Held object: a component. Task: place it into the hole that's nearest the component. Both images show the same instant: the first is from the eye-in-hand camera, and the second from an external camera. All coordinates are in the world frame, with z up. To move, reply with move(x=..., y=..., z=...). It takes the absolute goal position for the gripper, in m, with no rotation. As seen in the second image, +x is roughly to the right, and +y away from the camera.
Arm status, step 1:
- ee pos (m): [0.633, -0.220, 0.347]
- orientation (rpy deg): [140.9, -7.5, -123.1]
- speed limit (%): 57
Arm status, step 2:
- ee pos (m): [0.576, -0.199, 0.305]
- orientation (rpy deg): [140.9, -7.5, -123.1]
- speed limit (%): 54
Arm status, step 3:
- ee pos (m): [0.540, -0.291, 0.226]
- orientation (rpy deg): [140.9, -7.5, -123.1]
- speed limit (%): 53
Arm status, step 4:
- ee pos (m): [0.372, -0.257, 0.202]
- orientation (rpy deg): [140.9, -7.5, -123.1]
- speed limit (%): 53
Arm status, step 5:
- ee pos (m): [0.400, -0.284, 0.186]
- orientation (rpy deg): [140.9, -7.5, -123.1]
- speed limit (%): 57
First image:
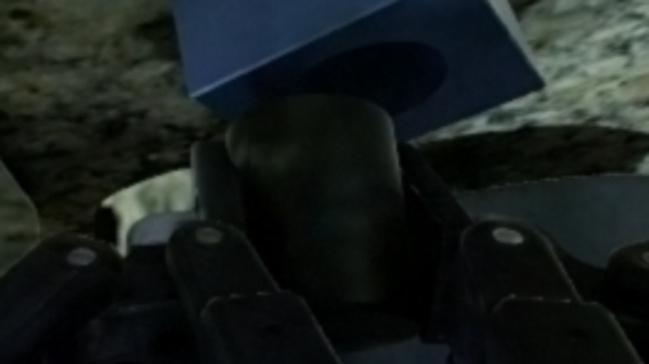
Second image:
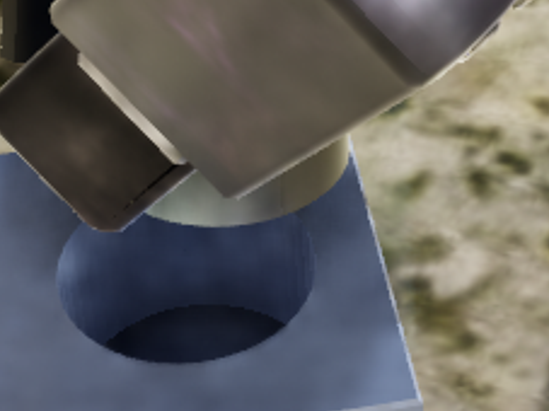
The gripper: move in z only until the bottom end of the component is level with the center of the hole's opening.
move(x=0.400, y=-0.284, z=0.178)
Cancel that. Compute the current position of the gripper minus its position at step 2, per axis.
[-0.176, -0.085, -0.119]
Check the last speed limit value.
57%
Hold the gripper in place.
move(x=0.400, y=-0.284, z=0.186)
